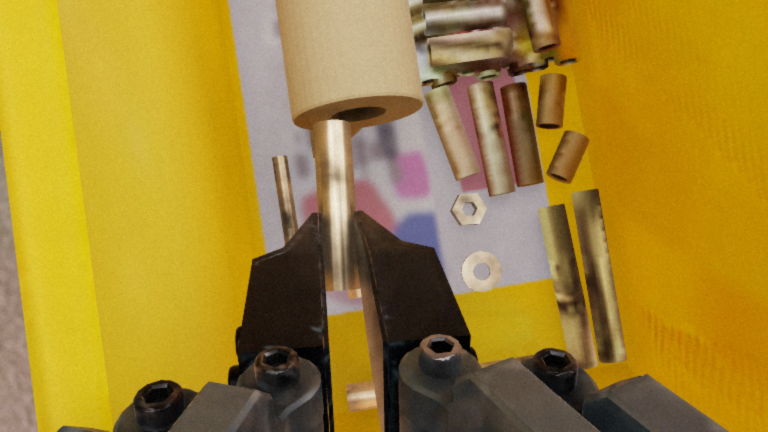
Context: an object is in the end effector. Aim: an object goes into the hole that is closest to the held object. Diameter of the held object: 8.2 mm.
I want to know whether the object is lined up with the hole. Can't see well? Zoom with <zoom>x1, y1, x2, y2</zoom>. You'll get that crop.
<zoom>190, 80, 410, 300</zoom>
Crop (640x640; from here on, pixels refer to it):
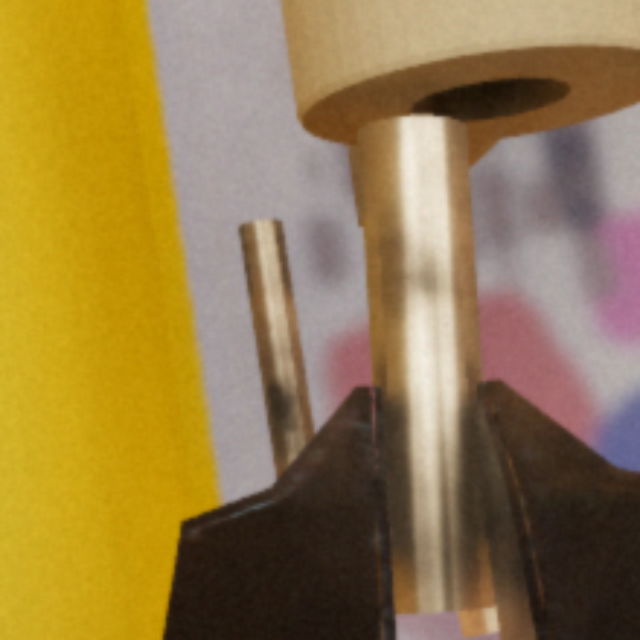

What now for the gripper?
Tilt the object's back end 5° right, pivoting on its leading end. Move the object 6.4 mm right and 4.6 mm away from the camera. Then guide it straight in.
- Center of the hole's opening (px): (490, 100)
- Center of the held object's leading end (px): (412, 128)
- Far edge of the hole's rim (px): (491, 119)
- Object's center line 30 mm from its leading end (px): (436, 517)
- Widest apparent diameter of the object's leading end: 109 px
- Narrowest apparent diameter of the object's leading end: 25 px
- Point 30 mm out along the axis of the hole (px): (545, 472)
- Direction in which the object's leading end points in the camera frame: [-0.07, -0.99, 0.08]
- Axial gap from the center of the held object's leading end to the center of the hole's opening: 2.4 mm
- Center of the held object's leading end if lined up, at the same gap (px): (494, 130)
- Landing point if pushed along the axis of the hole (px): (407, 98)
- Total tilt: 5°
